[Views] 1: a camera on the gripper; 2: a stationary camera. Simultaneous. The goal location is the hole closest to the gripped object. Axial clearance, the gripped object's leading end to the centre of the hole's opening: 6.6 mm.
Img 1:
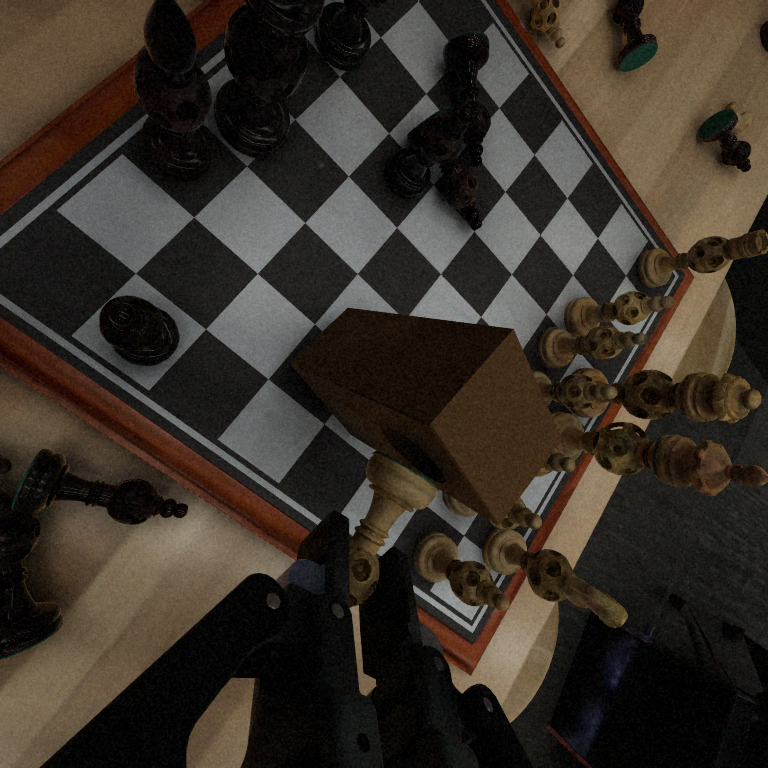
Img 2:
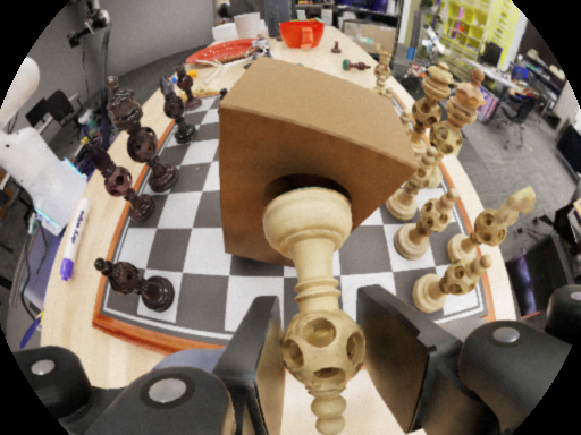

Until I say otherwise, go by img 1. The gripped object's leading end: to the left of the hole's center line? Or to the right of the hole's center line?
Right
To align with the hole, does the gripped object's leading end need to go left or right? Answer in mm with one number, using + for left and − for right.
2.1
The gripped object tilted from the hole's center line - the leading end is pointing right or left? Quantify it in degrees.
Left, 12°
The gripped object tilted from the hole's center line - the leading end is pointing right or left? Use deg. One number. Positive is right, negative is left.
-12
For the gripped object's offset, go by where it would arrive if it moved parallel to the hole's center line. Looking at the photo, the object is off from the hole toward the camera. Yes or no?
Yes
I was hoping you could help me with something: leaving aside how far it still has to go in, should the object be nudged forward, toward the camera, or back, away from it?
back
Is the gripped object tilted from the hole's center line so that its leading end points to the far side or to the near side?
Near side
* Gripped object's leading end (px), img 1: [406, 469]
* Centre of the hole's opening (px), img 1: [411, 454]
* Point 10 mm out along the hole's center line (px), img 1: [395, 473]
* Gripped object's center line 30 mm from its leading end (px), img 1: [366, 541]
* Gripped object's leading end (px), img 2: [306, 214]
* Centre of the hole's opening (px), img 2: [306, 205]
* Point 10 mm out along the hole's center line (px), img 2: [304, 229]
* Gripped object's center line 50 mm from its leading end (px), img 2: [328, 376]
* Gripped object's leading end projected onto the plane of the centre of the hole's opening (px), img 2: [307, 198]
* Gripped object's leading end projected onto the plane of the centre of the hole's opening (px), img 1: [417, 456]
